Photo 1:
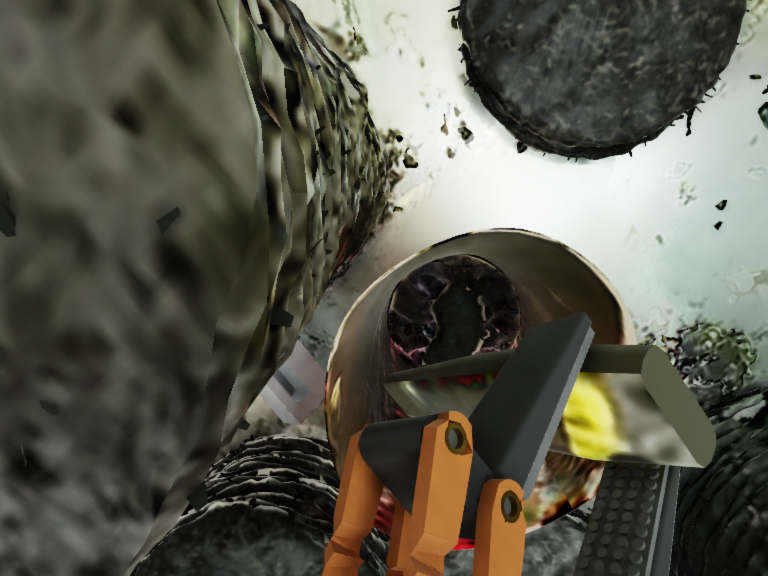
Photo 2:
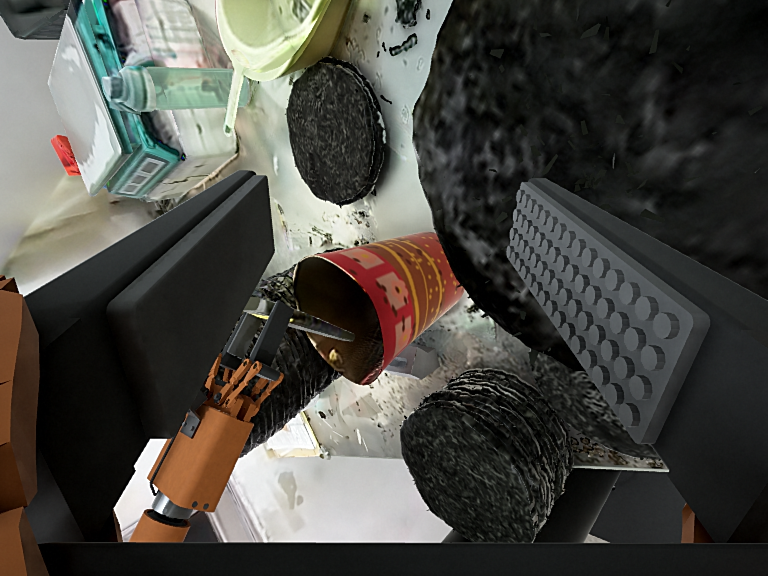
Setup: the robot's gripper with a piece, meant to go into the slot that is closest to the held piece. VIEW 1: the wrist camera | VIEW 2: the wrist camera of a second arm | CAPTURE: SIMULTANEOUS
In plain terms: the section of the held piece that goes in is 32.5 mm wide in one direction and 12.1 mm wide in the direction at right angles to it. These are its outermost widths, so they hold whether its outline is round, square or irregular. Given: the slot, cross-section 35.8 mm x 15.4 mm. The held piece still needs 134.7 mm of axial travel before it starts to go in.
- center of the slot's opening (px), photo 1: (290, 381)
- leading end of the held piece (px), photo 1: (401, 394)
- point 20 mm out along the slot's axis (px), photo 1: (301, 380)
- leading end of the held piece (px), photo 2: (347, 337)
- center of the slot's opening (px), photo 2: (397, 361)
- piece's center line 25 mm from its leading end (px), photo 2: (333, 332)
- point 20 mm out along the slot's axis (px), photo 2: (389, 358)
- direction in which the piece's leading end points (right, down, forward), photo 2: [0.64, 0.32, 0.70]
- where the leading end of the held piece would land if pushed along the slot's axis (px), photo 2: (403, 364)
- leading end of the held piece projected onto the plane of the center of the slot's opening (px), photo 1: (298, 394)
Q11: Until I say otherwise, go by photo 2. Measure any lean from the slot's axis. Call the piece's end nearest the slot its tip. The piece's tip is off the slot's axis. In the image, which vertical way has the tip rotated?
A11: Up
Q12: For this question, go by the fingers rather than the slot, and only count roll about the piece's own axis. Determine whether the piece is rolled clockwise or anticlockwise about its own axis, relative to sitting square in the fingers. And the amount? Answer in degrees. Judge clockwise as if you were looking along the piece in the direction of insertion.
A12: anticlockwise, 1 degree
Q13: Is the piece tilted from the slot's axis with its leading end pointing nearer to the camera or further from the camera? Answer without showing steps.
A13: nearer
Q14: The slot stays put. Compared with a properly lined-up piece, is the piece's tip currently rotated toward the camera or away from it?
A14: The tip is rotated 2° toward the camera.
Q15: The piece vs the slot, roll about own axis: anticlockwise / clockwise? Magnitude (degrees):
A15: 0 degrees
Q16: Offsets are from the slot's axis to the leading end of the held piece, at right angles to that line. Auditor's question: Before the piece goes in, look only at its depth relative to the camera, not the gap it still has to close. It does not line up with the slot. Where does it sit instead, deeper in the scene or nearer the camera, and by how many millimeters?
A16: Nearer the camera, 12.6 mm
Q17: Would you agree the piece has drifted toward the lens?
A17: Yes
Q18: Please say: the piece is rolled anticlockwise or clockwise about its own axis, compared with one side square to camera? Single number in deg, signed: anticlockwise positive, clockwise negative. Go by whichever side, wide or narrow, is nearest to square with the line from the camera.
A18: 9
